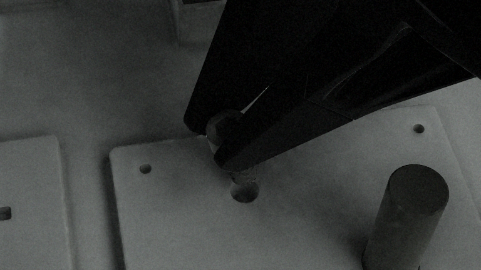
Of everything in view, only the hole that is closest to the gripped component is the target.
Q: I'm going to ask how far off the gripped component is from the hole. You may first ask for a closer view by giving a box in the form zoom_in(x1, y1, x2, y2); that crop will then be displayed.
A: zoom_in(190, 130, 290, 230)
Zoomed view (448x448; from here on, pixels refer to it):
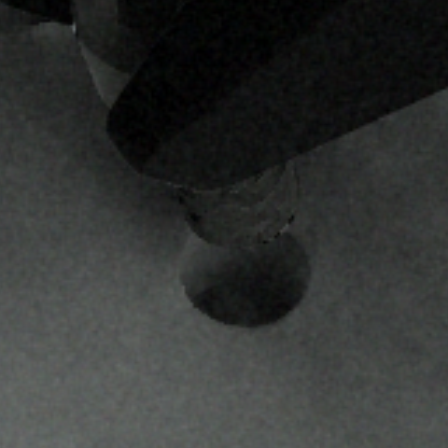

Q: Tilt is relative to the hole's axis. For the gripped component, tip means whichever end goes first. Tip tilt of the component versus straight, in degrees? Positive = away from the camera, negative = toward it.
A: +5°

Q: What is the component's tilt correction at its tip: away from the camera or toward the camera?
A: The tip needs 5° toward the camera.

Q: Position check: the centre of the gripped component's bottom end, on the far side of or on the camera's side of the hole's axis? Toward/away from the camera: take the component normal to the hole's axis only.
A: Far side

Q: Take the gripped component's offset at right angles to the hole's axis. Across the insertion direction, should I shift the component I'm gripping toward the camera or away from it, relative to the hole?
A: I should shift it toward the camera.

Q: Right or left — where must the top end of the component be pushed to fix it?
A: It must be pushed to the right.

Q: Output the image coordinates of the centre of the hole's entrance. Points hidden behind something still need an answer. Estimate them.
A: (244, 269)

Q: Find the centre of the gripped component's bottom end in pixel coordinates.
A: (242, 200)

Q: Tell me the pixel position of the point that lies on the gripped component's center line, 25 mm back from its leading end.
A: (177, 16)

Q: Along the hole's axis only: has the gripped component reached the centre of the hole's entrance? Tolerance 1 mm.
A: No

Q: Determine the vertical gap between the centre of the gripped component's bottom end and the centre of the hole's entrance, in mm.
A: 6.2 mm

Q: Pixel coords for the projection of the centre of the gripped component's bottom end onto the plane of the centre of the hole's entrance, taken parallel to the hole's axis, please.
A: (238, 248)
